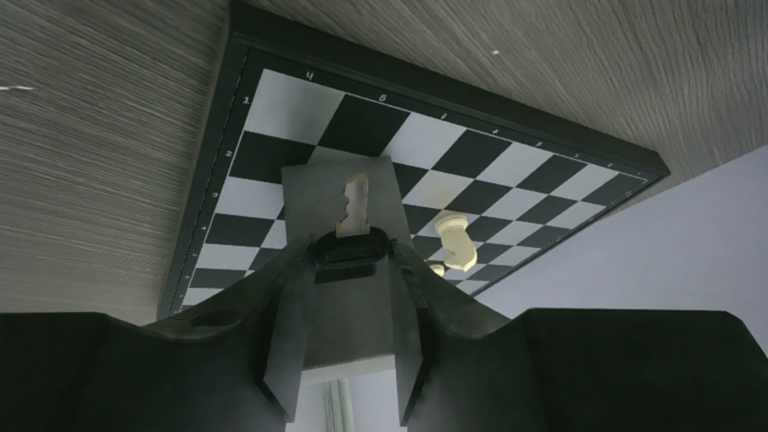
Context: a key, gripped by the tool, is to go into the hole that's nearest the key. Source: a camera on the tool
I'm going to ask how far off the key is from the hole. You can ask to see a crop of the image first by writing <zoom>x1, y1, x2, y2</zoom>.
<zoom>170, 60, 510, 400</zoom>
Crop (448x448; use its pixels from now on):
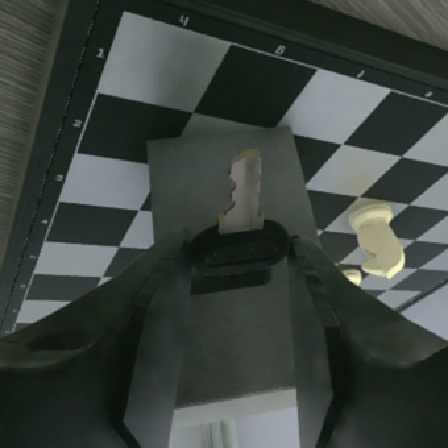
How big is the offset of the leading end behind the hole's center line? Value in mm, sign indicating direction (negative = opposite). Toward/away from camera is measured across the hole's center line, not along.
-9.5
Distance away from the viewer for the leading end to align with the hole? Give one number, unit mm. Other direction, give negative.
9.5
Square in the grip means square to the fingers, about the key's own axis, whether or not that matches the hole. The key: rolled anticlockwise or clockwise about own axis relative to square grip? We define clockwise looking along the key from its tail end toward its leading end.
Anticlockwise
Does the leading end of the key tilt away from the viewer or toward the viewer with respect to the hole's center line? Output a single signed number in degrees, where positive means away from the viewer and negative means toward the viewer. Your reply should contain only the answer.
6
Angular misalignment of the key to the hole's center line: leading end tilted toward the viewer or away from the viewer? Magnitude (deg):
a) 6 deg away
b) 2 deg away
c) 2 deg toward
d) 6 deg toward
a
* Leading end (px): [239, 266]
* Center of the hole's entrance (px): [226, 275]
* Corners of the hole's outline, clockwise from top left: [177, 268], [269, 255], [274, 283], [180, 297]
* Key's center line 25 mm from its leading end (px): [240, 233]
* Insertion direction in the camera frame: [-0.06, 0.53, 0.85]
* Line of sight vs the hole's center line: 25 deg
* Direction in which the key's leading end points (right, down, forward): [-0.08, 0.43, 0.90]
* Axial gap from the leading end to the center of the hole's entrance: 26.9 mm
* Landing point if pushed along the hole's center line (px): [239, 301]
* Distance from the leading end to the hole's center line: 10.4 mm
